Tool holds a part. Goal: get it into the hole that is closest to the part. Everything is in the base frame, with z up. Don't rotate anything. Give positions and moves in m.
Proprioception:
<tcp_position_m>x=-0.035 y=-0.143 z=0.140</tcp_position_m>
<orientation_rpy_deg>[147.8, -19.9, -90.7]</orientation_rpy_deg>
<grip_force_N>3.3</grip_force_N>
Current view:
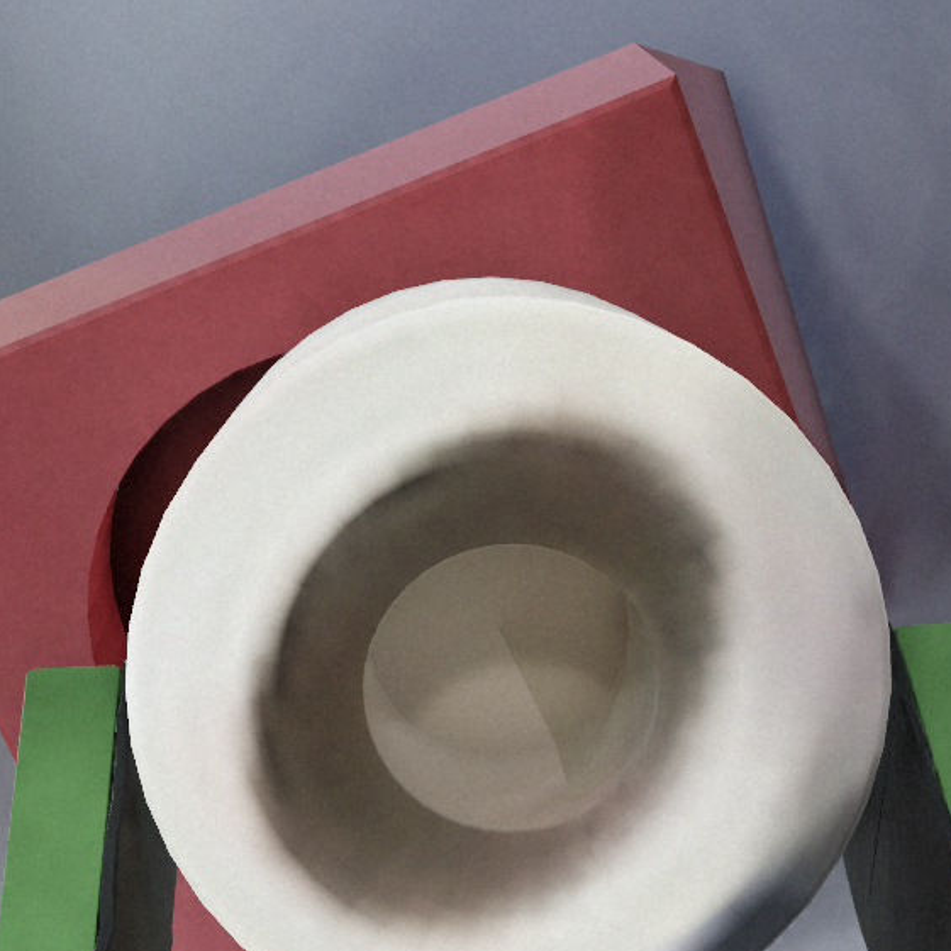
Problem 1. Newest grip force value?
3.3 N
